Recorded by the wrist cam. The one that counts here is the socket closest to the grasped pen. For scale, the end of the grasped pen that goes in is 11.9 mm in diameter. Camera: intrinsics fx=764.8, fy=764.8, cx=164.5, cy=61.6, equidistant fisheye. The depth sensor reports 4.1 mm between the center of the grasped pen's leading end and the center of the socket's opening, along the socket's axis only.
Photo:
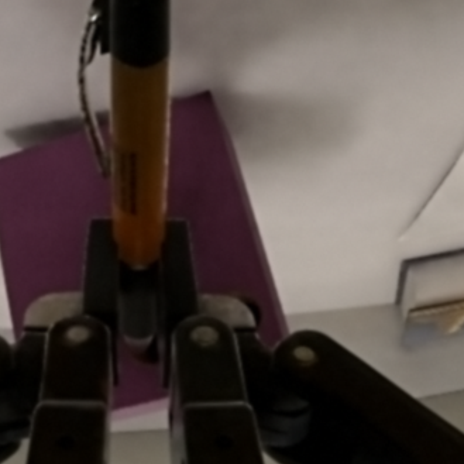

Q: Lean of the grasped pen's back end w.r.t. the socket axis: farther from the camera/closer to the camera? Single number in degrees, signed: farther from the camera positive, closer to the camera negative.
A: -6
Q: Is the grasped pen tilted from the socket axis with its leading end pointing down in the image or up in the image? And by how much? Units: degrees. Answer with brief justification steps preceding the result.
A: Leading end at (138, 348)
50 mm back along its center line: (138, 254)
If it were straight, that would be at (80, 328)
The difference has a component of 90.8 px up in the image
At about 4.22 px/mm, that's 90.8 / 4.22 = 21.5 mm
Its back end leans asin(21.5 / 50) = 25° that way, so its leading end points down in the image
So: down, 25°
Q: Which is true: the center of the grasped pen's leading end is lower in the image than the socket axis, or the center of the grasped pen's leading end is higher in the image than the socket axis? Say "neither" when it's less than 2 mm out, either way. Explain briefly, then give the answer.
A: Leading end at (138, 348), socket at (149, 340)
Gap along the axis ≈ 4.1 mm
Pushed straight in, it lands at (142, 350)
Its miss has a component of 11.8 px down in the image
Scale that way ≈ 3.33 px/mm
Offset = 11.8 / 3.33 = 3.5 mm
So: lower
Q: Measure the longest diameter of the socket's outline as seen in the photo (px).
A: 47 px
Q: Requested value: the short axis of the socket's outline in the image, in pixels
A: 46 px
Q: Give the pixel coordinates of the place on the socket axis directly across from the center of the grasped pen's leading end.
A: (146, 339)
